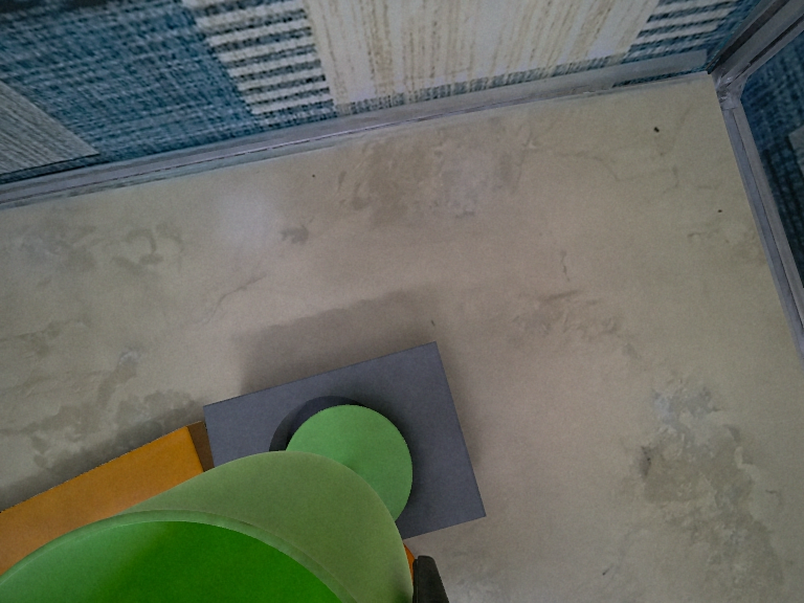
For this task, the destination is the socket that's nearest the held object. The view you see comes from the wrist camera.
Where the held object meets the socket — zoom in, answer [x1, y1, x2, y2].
[240, 283, 560, 603]
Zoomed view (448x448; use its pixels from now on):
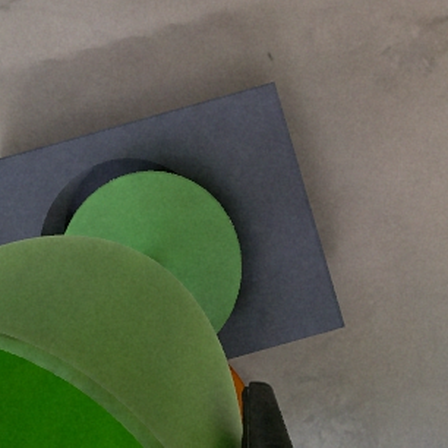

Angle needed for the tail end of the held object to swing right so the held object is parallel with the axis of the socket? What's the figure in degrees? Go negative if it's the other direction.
-0.2

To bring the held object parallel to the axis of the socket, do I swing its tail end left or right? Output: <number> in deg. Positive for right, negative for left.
-0.2

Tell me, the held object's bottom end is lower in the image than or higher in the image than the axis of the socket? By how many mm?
lower, 2.8 mm

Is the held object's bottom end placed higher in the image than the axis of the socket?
no

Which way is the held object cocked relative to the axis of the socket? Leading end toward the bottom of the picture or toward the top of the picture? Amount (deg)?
down, 0.7 degrees

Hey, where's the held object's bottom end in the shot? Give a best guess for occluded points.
x=150, y=264

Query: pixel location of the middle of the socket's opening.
x=126, y=248

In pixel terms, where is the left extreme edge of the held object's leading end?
x=59, y=263

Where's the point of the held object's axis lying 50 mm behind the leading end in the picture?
x=123, y=311

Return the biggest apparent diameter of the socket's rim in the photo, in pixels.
186 px

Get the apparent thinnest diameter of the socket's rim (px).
175 px

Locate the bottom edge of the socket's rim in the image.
x=124, y=343

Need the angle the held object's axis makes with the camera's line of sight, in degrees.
18.3 degrees

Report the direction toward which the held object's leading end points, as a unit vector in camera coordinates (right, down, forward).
[0.03, 0.15, 0.99]

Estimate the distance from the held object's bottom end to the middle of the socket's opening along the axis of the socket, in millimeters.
12.5 mm

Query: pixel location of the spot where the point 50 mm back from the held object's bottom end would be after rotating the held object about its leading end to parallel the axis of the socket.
x=122, y=313

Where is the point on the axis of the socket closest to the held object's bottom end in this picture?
x=120, y=257

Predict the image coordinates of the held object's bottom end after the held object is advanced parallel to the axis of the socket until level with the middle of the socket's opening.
x=155, y=255
